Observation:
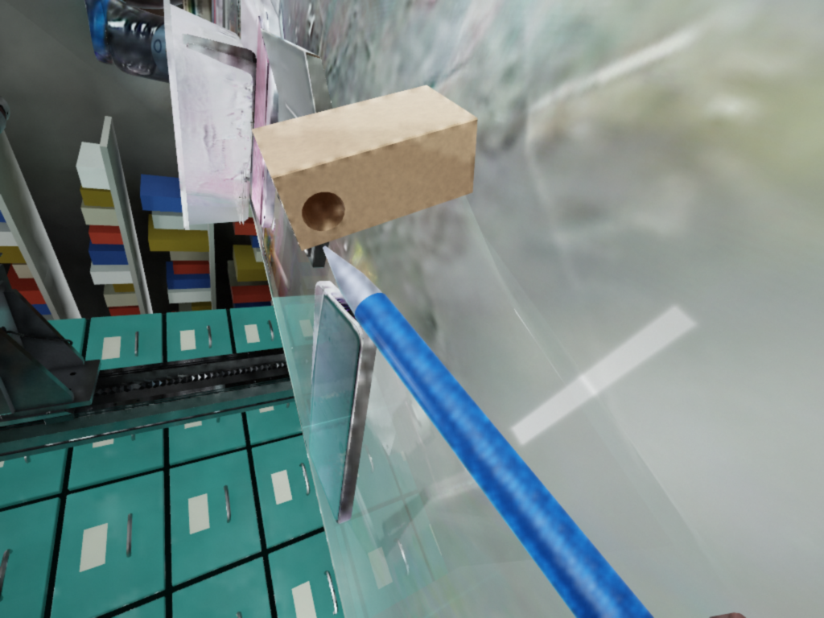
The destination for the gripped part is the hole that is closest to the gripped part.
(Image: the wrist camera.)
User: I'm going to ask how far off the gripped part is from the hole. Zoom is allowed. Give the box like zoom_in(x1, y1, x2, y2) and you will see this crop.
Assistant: zoom_in(230, 140, 440, 350)
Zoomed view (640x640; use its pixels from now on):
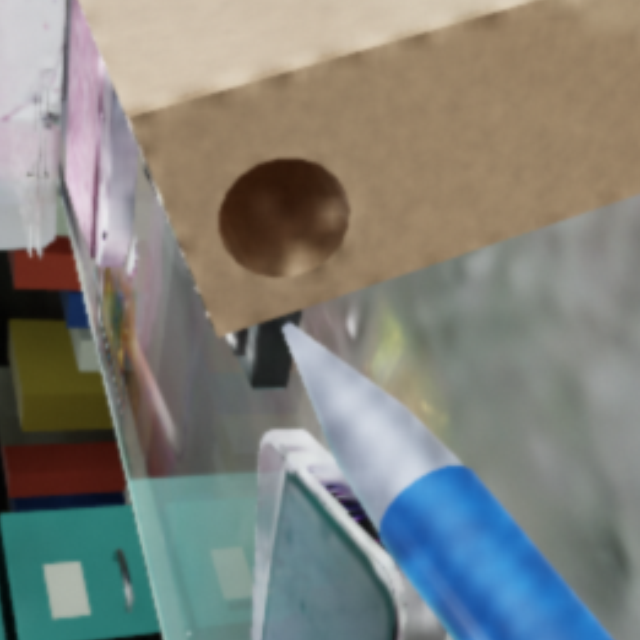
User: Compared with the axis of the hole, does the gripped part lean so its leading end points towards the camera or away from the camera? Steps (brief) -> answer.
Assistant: If it were straight, the gripped part would be seen about 38° from end-on
It's seen about 46° from end-on
Its rear end leans 46 - 38 = 8° away from the camera, so its leading end points towards the camera
Answer: towards
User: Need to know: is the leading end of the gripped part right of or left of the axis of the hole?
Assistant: left
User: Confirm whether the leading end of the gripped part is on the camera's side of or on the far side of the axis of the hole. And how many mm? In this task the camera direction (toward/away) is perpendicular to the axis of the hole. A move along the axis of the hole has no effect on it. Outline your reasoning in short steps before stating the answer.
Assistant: Leading end at x=287, y=328, hole at x=285, y=220
Gap along the axis ≈ 21.5 mm
Pushed straight in, it lands at x=224, y=197
Its miss has a component of 46.5 px towards the camera
Scale that way ≈ 9.53 px/mm
Offset = 46.5 / 9.53 = 4.9 mm
Answer: camera's side, 4.9 mm
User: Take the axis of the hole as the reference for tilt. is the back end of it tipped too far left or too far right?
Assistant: right
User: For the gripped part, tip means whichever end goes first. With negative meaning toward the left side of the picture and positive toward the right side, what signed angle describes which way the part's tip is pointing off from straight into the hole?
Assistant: -9°
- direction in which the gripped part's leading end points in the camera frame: [-0.58, -0.67, 0.46]
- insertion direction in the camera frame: [-0.43, -0.67, 0.61]
